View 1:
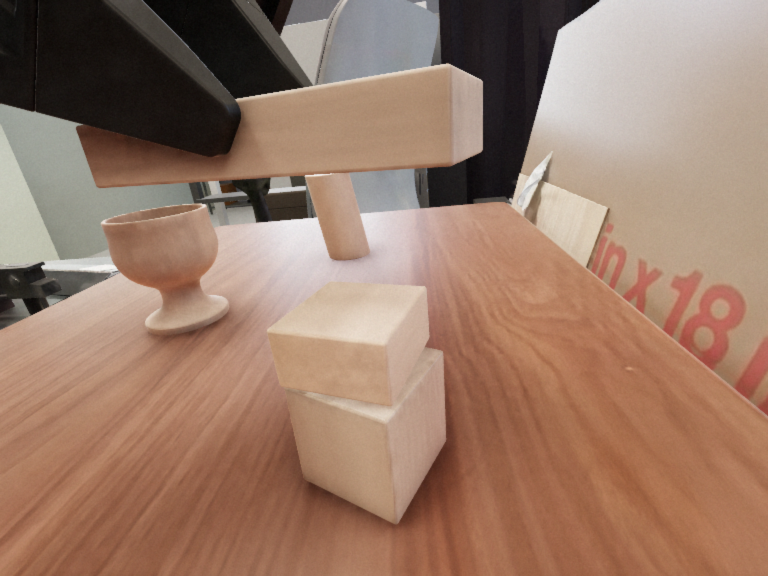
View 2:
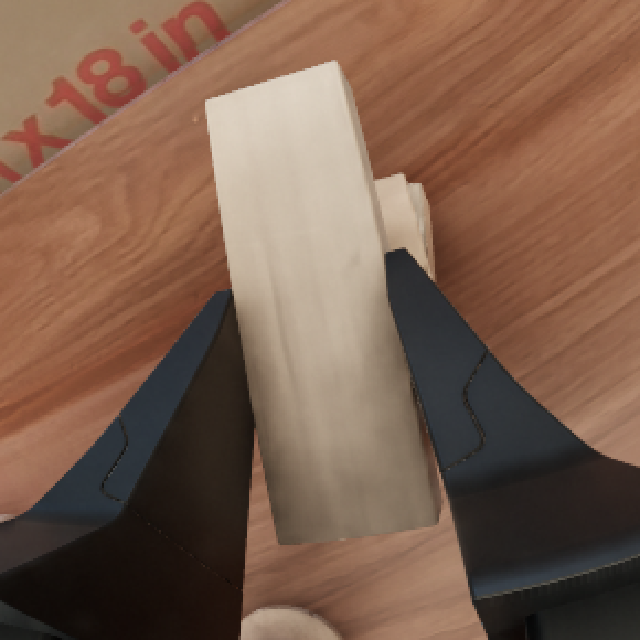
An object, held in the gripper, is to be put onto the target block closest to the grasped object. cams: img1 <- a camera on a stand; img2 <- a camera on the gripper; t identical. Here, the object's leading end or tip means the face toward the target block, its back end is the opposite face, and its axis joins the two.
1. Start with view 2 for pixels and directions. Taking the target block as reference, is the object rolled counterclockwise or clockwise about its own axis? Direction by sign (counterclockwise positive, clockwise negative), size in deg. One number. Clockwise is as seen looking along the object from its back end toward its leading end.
0.0
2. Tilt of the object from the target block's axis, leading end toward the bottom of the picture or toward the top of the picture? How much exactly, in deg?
Down, 0.4°
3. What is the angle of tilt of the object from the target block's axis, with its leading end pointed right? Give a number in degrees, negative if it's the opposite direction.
0.3
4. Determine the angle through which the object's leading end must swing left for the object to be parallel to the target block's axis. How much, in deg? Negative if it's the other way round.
0.3
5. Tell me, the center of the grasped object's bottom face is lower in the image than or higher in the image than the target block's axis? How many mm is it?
Lower, 18.2 mm
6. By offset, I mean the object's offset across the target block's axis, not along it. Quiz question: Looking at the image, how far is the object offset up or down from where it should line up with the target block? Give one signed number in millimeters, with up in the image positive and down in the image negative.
-18.2 mm
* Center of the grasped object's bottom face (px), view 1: [278, 171]
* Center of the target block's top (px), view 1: [351, 305]
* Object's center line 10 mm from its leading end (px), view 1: [270, 125]
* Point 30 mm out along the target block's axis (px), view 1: [332, 173]
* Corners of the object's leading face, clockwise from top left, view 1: [95, 188], [190, 174], [483, 152], [453, 166]
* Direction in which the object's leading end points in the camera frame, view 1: [0.09, 0.92, 0.37]
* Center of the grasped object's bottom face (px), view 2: [328, 303]
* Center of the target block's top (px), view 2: [362, 237]
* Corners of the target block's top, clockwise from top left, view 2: [297, 199], [405, 170], [431, 278], [318, 305]
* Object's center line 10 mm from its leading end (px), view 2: [316, 300]
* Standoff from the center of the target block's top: 30.7 mm
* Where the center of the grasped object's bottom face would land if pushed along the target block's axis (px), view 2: [355, 309]
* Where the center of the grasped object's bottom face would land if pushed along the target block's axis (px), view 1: [302, 291]
